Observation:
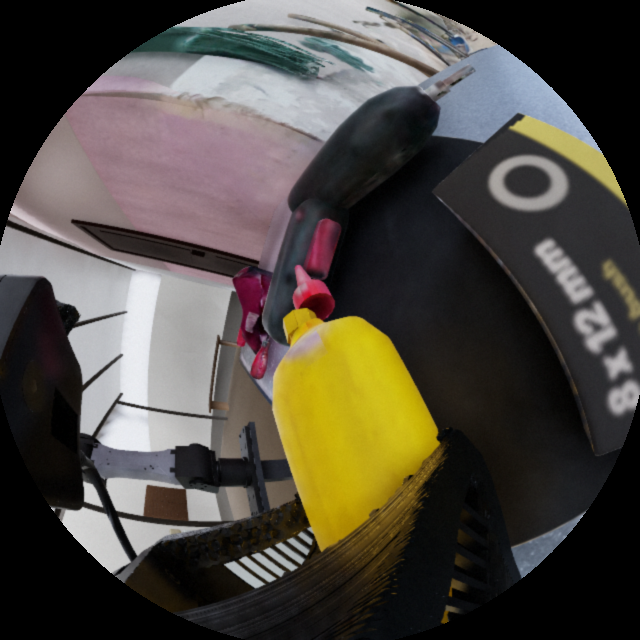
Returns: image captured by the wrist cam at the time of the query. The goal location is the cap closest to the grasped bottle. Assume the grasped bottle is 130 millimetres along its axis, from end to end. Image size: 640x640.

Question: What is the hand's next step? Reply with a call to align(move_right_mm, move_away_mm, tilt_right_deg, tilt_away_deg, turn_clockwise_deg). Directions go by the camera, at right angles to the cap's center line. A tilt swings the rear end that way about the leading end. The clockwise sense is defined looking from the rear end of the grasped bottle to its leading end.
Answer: align(9.4, 5.8, 1, -4, 0)
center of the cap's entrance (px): (316, 309)
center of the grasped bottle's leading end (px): (298, 319)
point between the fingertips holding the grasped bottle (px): (390, 475)
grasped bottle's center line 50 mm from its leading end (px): (339, 430)
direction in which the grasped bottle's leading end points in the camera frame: [-0.32, -0.75, 0.58]
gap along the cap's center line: 7.4 mm
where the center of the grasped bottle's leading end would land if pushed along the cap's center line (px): (294, 308)
